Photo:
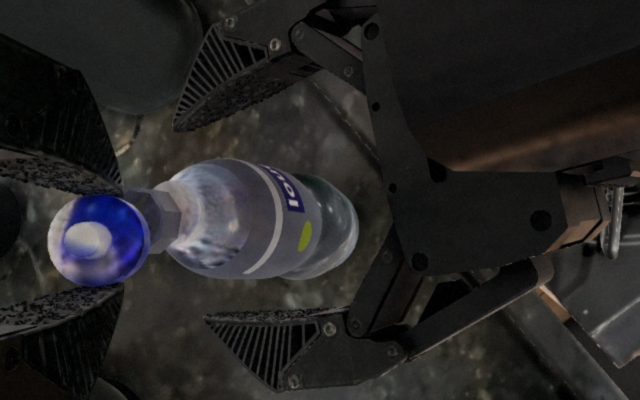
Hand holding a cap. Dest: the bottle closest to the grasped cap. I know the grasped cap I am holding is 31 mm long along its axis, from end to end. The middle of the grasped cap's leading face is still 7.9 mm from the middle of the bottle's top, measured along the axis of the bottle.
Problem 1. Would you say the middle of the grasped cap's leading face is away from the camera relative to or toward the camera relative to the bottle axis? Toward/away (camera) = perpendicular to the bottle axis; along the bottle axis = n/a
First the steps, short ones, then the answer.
Leading end at (106, 240), bottle at (134, 219)
Gap along the axis ≈ 7.9 mm
Pushed straight on, it lands at (119, 240)
Its miss has a component of 13.6 px away from the camera
Scale that way ≈ 2.45 px/mm
Offset = 13.6 / 2.45 = 5.6 mm
Answer: Away
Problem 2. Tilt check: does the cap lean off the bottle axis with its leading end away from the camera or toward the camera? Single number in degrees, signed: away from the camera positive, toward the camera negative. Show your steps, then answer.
Leading end at (106, 240)
30 mm back along its center line: (82, 239)
If it were straight, that would be at (42, 239)
The difference has a component of 33.8 px toward the camera
At about 2.86 px/mm, that's 33.8 / 2.86 = 11.8 mm
Its tail end leans asin(11.8 / 30) = 23° that way, so its leading end points away from the camera
Answer: 23
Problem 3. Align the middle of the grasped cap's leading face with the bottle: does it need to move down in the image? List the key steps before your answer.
Leading end at (106, 240), bottle at (134, 219)
Gap along the axis ≈ 7.9 mm
Pushed straight on, it lands at (119, 240)
Its miss has a component of 21.6 px down in the image
Scale that way ≈ 2.82 px/mm
Offset = 21.6 / 2.82 = 7.7 mm
Answer: No
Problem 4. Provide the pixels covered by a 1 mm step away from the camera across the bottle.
2.5
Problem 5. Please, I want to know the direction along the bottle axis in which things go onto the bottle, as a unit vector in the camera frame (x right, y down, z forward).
[0.28, 0.07, 0.96]
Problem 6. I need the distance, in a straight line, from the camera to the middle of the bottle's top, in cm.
22.1 cm
